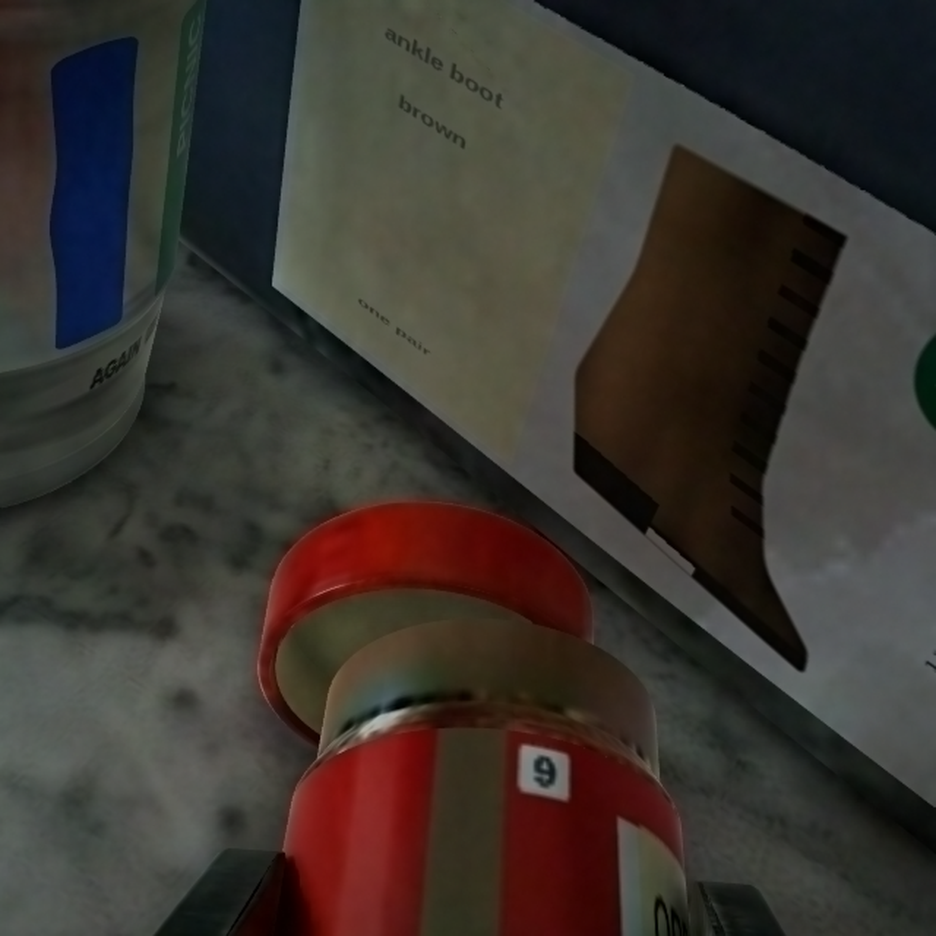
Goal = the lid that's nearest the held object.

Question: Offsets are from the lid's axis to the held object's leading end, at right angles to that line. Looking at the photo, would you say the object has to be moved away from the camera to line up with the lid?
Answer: Yes
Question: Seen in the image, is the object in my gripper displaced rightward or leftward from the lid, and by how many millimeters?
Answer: Rightward, 8.5 mm
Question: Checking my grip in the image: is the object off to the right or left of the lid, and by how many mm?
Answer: Right, 8.5 mm
